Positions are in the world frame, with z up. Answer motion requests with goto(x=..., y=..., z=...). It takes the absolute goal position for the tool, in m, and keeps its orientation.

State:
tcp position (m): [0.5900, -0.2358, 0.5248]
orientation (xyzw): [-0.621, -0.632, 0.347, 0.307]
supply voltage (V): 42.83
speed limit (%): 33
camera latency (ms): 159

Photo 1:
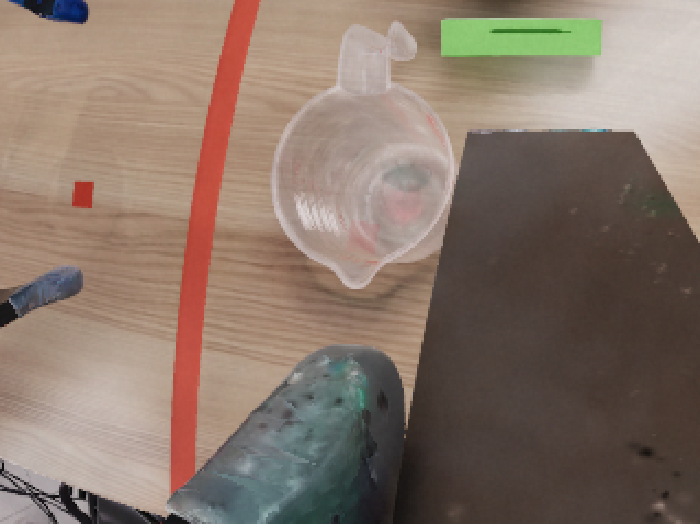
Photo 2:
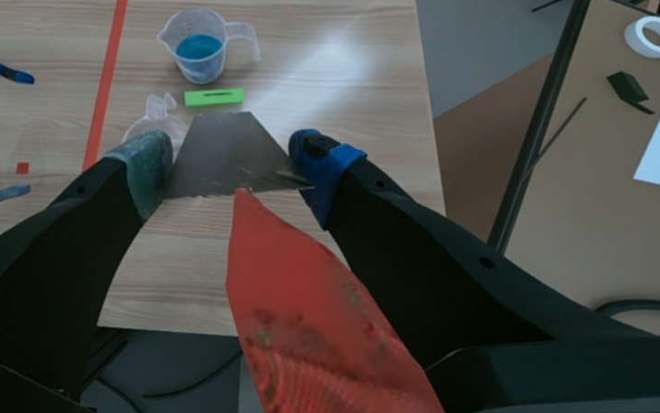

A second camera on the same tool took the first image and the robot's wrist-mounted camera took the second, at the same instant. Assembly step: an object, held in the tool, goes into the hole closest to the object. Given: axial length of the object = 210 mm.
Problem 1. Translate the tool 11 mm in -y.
goto(x=0.5900, y=-0.2468, z=0.5248)
